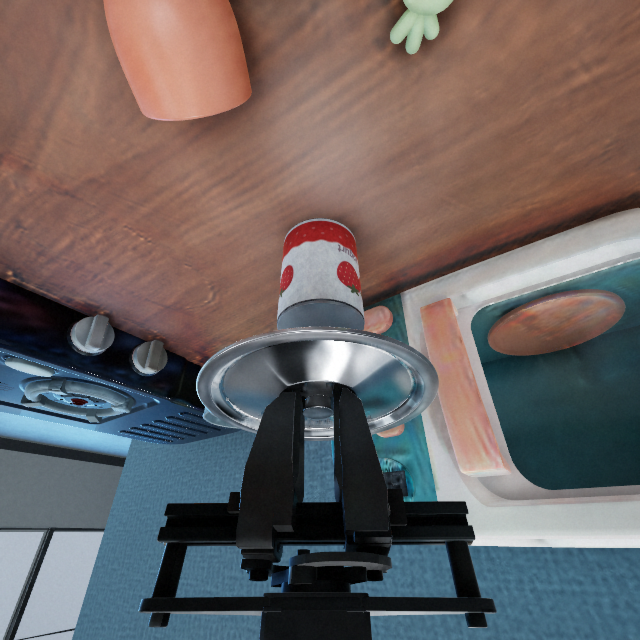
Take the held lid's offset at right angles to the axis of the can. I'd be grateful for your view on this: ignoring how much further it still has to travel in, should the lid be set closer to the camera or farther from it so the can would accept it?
farther
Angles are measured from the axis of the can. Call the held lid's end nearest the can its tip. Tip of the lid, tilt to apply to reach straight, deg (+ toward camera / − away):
6°
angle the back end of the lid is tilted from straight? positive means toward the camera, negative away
+6°
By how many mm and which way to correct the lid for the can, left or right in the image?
1.6 mm right
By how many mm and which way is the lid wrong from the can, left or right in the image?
1.6 mm left
